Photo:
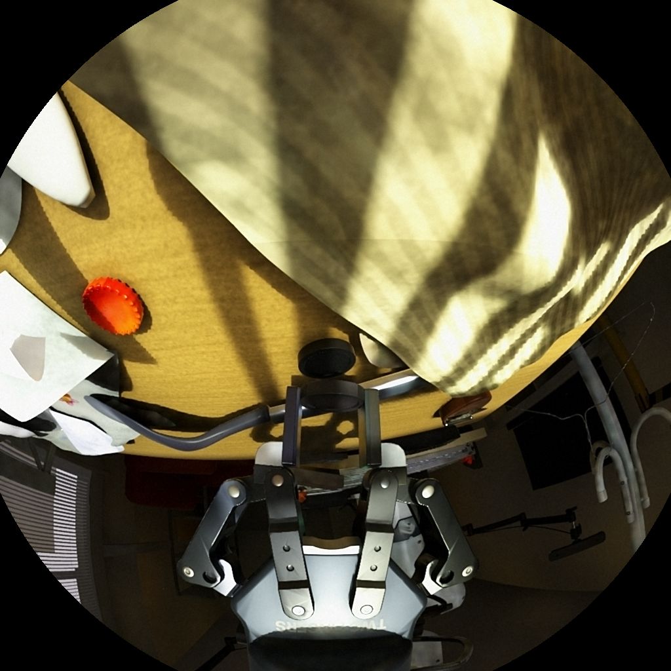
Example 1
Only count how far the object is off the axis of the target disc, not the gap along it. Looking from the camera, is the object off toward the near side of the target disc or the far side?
Near side
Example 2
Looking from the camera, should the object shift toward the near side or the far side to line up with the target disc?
Far side
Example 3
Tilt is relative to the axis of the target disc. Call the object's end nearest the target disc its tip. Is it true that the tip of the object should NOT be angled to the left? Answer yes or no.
no
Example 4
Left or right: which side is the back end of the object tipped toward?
Left
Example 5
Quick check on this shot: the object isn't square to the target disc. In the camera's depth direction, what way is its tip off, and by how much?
Toward the camera, 5.0°
